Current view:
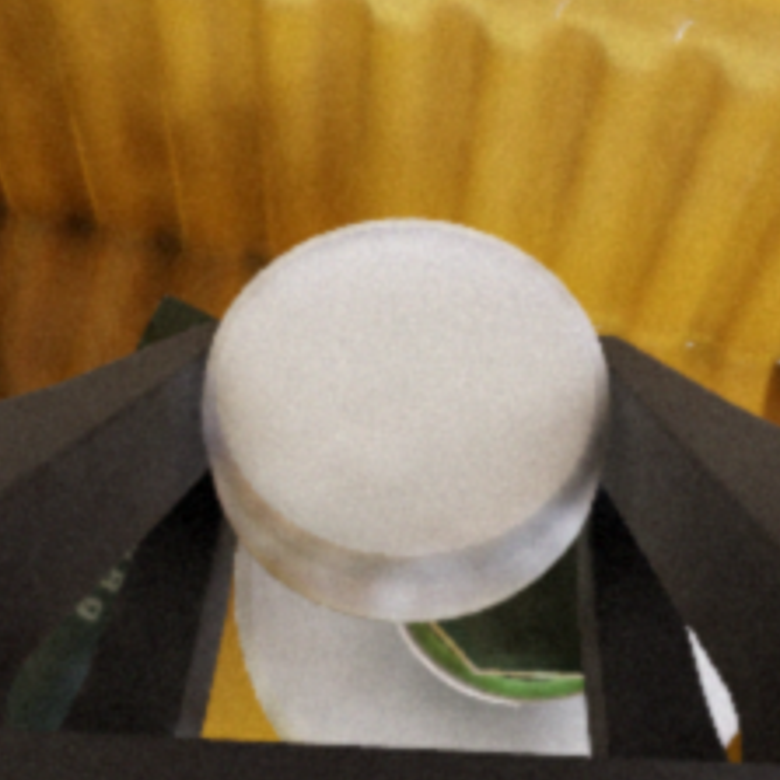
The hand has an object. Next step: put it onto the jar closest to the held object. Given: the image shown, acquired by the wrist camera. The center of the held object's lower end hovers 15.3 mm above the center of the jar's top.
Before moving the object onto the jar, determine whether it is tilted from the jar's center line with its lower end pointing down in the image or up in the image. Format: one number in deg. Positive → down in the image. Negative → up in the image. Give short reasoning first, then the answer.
Lower end at (406, 438)
10 mm back along its center line: (406, 374)
If it were straight, that would be at (405, 407)
The difference has a component of 34.6 px up in the image
At about 12.85 px/mm, that's 34.6 / 12.85 = 2.7 mm
Its tail end leans asin(2.7 / 10) = 16° that way, so its lower end points down in the image
Final answer: 16
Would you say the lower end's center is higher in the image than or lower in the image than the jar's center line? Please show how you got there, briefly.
Lower end at (406, 438), jar at (538, 536)
Gap along the axis ≈ 15.3 mm
Pushed straight on, it lands at (406, 477)
Its miss has a component of 59.2 px up in the image
Scale that way ≈ 10.71 px/mm
Offset = 59.2 / 10.71 = 5.5 mm
Final answer: Higher
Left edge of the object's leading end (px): (209, 438)
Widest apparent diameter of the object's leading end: 389 px
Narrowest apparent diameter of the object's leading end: 343 px
